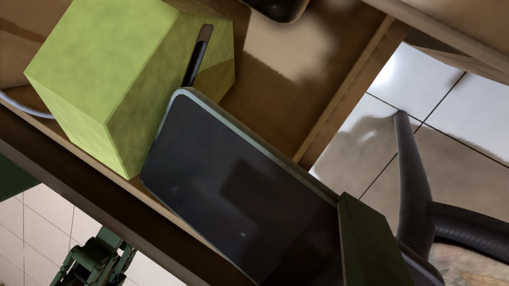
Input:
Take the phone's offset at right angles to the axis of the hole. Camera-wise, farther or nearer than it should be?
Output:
Nearer
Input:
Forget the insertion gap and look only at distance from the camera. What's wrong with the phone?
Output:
Too close to the camera.
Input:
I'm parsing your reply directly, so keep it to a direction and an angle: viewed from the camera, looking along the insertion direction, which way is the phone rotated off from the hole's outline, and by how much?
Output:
clockwise 1.8°
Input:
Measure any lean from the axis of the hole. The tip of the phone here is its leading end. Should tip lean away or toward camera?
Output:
toward
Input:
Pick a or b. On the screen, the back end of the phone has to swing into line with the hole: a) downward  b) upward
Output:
b
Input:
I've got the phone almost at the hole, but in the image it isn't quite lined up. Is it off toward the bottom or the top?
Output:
bottom
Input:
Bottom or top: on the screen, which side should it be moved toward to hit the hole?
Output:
top
